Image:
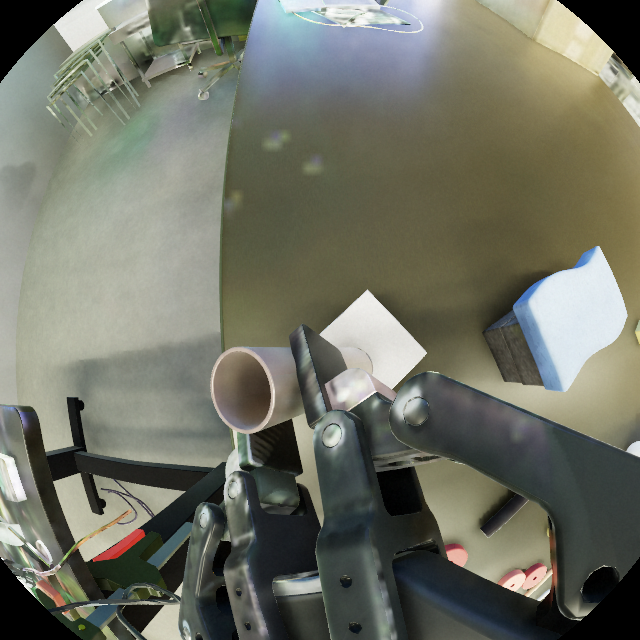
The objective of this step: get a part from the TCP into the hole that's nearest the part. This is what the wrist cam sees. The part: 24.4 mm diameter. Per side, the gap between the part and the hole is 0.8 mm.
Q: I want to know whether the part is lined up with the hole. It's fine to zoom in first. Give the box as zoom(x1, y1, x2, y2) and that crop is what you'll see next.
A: zoom(240, 250, 470, 480)
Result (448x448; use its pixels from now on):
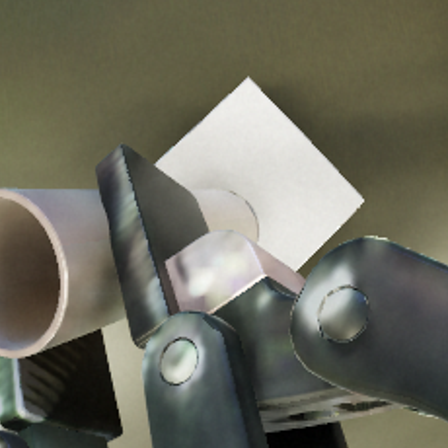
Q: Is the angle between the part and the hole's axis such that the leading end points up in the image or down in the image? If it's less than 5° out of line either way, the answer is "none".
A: none
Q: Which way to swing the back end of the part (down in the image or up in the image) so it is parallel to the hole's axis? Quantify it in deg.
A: Up, 3°
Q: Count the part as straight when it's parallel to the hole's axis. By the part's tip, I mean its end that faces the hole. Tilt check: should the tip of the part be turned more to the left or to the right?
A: left
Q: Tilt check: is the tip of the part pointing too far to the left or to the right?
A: right
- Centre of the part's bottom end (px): [216, 232]
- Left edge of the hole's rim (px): [172, 231]
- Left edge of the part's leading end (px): [177, 231]
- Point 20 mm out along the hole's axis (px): [221, 232]
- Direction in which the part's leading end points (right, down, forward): [0.44, 0.09, 0.89]
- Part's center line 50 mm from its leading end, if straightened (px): [234, 237]
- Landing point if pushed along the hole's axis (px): [215, 232]
